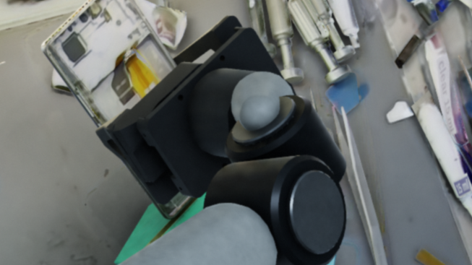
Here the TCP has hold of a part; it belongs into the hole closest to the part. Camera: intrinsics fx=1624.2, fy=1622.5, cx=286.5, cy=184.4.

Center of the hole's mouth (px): [182, 210]
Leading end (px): [201, 187]
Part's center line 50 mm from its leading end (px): [165, 135]
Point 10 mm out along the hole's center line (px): [173, 200]
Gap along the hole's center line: 3 mm
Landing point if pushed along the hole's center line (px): [204, 190]
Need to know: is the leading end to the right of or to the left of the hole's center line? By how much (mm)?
Right, 21 mm
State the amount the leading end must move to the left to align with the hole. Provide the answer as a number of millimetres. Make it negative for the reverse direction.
21
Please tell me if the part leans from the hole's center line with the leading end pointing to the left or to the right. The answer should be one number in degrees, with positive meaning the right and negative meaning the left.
-5
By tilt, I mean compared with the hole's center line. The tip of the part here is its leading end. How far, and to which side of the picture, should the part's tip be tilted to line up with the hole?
5° to the right
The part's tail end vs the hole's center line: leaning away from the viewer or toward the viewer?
Toward
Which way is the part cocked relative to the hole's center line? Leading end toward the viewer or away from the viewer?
Away
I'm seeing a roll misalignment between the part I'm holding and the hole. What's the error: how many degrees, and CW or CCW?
5° CCW
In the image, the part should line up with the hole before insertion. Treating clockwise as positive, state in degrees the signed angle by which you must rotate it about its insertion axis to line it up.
+5°
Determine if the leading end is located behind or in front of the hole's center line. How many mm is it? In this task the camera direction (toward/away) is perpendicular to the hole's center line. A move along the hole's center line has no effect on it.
Behind, 2 mm
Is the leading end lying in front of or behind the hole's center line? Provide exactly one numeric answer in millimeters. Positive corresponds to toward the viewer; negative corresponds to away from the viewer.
-2
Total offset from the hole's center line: 22 mm
